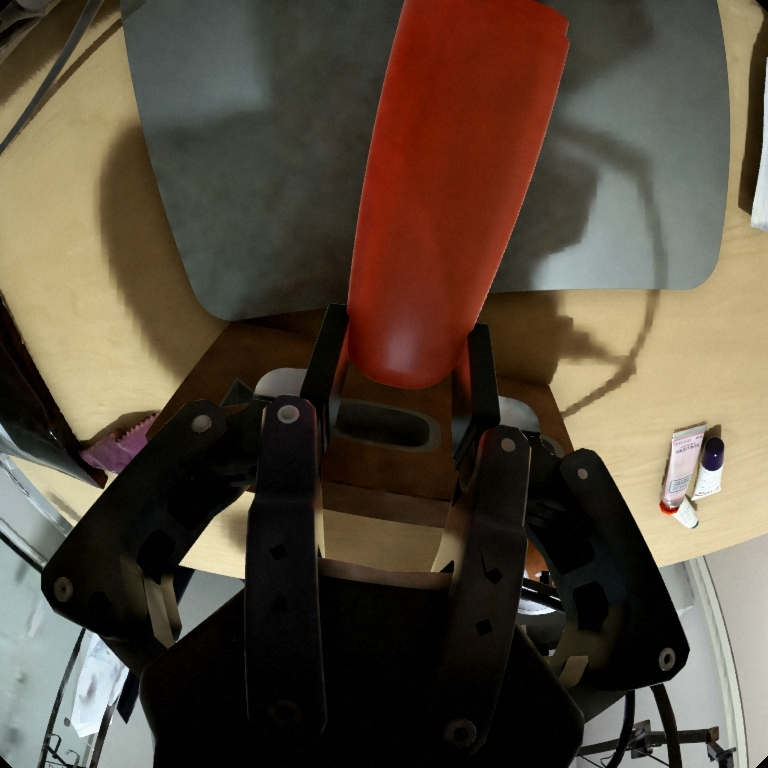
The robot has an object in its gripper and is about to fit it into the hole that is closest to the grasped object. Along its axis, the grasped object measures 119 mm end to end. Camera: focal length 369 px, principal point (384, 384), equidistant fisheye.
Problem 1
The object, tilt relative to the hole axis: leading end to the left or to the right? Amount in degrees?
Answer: Left, 1°

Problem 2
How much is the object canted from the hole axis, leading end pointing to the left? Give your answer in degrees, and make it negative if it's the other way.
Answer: +1

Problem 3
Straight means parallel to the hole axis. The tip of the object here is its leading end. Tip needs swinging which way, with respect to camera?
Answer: Away from the camera.

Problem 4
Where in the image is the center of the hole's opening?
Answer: (382, 424)

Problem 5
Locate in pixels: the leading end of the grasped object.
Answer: (393, 380)

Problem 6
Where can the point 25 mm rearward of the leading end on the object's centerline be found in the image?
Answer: (411, 311)

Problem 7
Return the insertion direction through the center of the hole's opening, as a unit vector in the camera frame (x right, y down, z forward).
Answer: [-0.18, 0.77, 0.62]

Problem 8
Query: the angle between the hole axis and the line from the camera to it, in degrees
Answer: 46°

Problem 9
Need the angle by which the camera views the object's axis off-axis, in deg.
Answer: 57°

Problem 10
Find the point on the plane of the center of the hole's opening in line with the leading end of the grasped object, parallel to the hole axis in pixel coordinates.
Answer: (381, 424)

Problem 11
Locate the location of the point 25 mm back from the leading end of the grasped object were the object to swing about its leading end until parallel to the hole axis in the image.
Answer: (410, 313)
